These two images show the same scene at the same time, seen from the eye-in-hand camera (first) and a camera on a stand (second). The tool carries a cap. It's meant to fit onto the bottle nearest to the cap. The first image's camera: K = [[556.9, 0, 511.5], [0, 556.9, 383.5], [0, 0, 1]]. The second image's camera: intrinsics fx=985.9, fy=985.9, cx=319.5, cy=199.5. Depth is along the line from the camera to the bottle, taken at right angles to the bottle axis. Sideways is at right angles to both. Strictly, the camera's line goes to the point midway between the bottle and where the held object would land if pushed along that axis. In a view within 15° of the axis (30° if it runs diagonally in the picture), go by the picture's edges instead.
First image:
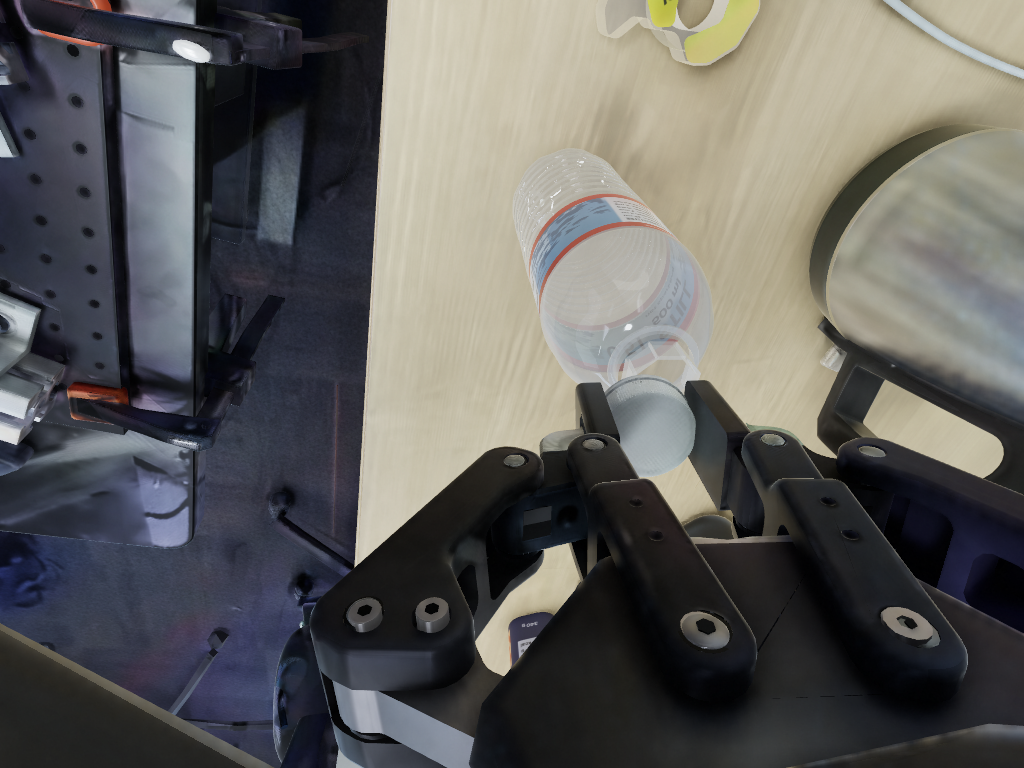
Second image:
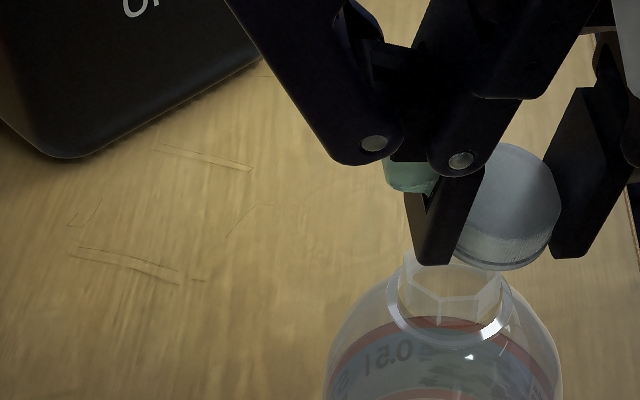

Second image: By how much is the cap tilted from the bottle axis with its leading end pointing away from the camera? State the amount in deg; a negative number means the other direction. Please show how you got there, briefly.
If it were straight, the cap would be seen about 47° from end-on
It's seen about 37° from end-on
Its rear end leans 47 - 37 = 10° towards the camera, so its leading end points away from the camera
Answer: 10

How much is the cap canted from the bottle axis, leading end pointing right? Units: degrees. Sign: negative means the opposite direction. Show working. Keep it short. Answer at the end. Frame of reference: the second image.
Leading end at [489, 218]
10 mm back along its center line: [500, 193]
If it were straight, that would be at [493, 186]
The difference has a component of 7.7 px right
At about 4.5 px/mm, that's 7.7 / 4.5 = 1.7 mm
Its rear end leans asin(1.7 / 10) = 10° that way, so its leading end points left
Answer: -10

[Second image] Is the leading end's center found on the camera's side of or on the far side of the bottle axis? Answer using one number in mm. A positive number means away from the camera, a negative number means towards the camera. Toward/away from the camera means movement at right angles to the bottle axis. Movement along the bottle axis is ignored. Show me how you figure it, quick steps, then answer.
The second image: leading end at [489, 218], bottle at [451, 265]
The first image: leading end at [640, 418], bottle at [663, 385]
Let g be the gap along the axis, d the offset away from the second image's camera, and s the offset to the right in the second image
s ≈ 7.5 mm
In the second image it looks 11.8 mm out along the axis: 0.69 g + 0.72 d - 0.02 s = 11.8
In the first image it looks -10.7 mm across the axis (right is positive): -0.74 d - 0.67 s = -10.7
Solving: g = 9.3 mm, d = 7.7 mm
Answer: 7.7

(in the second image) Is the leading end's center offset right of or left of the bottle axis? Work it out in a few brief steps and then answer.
Leading end at [489, 218], bottle at [451, 265]
Gap along the axis ≈ 9.3 mm
Pushed straight on, it lands at [485, 246]
Its miss has a component of 31.9 px right
Scale that way ≈ 4.26 px/mm
Offset = 31.9 / 4.26 = 7.5 mm
Answer: right
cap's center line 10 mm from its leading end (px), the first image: [647, 433]
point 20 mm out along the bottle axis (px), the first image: [685, 425]
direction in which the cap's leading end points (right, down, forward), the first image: [0.02, -0.37, 0.93]
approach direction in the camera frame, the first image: [-0.09, -0.57, 0.82]
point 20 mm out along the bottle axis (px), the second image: [457, 203]
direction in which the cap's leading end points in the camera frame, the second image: [-0.11, 0.56, 0.82]
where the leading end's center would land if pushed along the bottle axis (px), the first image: [632, 400]
